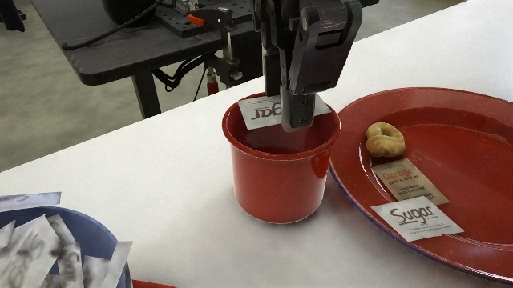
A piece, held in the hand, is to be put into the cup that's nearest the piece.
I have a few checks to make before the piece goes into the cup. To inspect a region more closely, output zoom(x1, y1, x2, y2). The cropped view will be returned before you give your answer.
zoom(160, 40, 390, 270)
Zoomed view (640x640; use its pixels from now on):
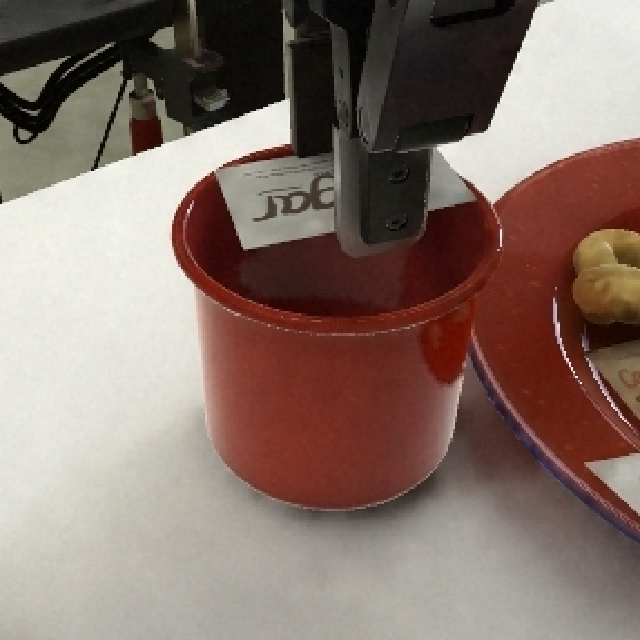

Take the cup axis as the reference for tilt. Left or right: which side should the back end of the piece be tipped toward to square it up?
Right

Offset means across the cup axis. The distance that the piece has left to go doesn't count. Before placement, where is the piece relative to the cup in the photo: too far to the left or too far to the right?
It's too far to the left.

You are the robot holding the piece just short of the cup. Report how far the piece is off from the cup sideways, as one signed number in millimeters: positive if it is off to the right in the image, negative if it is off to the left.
-1.5 mm

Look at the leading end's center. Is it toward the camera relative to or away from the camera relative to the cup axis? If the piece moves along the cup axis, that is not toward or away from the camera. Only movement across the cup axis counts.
toward

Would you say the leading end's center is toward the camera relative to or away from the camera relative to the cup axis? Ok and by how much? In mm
toward, 4.6 mm

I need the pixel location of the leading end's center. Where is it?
(331, 190)

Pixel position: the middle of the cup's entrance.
(336, 220)

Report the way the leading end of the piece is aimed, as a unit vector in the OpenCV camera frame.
[0.09, 0.78, 0.62]

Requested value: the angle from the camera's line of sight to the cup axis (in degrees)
56 degrees

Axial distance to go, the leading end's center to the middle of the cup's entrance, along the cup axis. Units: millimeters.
12.6 mm

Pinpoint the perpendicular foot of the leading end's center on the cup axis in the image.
(337, 181)

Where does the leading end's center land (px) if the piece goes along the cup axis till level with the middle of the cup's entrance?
(330, 229)
